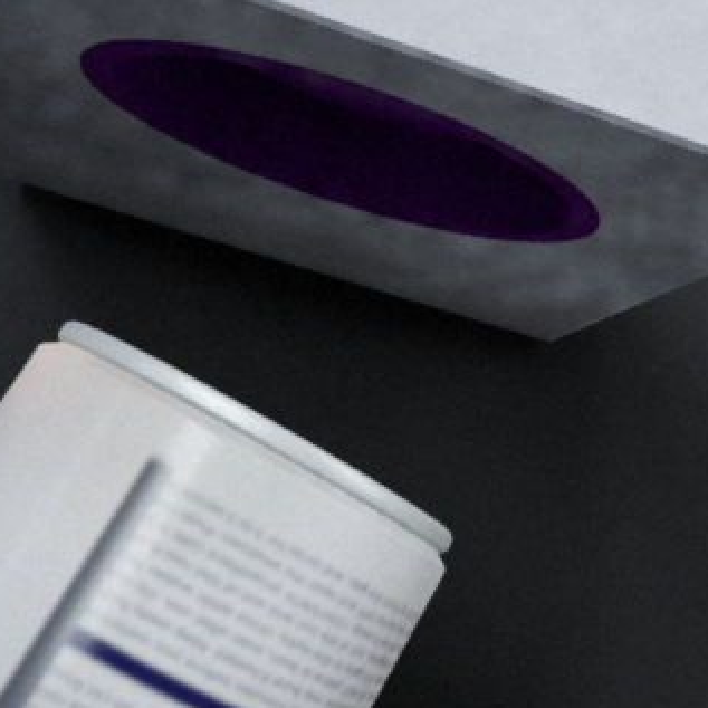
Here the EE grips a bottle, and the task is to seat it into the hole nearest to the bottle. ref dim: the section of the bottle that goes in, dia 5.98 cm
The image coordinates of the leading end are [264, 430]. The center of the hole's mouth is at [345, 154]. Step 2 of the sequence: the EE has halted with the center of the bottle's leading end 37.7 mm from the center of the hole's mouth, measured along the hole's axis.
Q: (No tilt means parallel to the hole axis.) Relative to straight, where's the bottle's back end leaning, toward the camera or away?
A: It's leaning toward the camera.
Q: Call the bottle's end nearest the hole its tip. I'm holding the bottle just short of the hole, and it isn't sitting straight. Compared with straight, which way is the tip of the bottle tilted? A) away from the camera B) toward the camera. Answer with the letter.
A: A
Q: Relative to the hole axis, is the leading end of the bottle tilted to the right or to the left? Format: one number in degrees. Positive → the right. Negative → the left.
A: 13
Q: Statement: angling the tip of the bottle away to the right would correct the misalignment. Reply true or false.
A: false
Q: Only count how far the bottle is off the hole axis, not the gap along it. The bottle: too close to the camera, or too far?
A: Too far
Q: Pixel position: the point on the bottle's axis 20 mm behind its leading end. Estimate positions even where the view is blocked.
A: [179, 569]
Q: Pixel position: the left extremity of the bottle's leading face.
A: [69, 321]
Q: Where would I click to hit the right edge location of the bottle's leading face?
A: [452, 536]
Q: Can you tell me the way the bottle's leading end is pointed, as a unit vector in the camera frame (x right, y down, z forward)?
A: [0.46, -0.83, 0.32]
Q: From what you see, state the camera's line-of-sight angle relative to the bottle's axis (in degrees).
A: 87
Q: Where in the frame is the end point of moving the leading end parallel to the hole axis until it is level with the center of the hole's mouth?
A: [351, 166]
